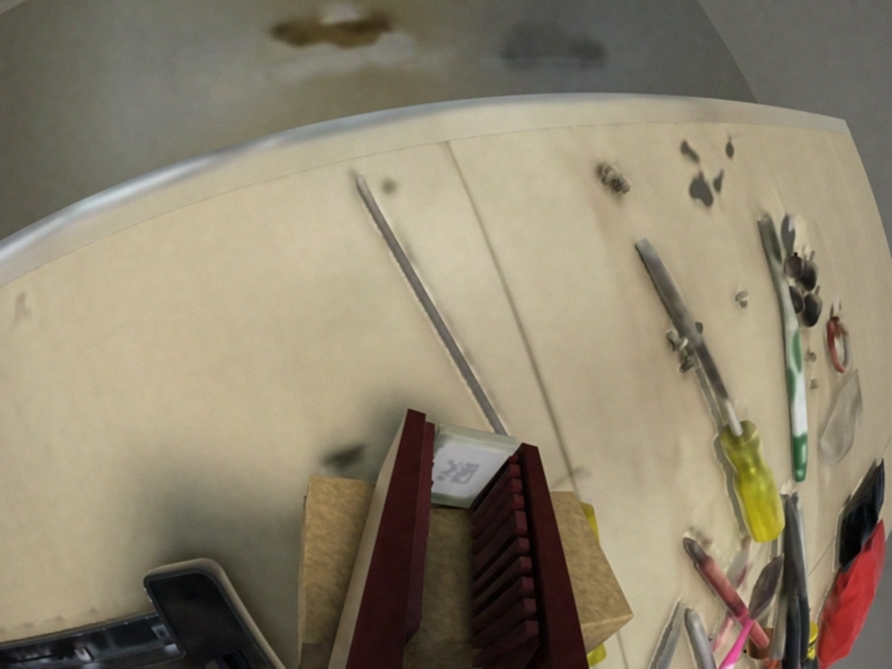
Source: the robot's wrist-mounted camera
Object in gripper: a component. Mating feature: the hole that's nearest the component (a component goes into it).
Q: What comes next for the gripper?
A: Tilt the component's back end 7° to the left and 8° away from the viewer, pivoting on its leading end. Roll it 4° anticlockwise, as seen from its back end. Shift the component 0.6 mm away from the viewer. Then guide it straight in.

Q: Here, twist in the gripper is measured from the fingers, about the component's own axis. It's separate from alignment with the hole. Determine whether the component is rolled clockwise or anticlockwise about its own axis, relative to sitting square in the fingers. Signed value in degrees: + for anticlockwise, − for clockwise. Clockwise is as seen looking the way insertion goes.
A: 6
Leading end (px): (436, 499)
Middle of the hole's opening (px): (434, 502)
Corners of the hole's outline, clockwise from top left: (398, 494), (466, 498), (469, 509), (399, 506)
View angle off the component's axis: 36°
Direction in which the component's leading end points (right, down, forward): [-0.36, 0.75, 0.56]
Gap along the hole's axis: 2.1 mm
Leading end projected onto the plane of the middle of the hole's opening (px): (433, 504)
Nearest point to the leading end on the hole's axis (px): (436, 497)
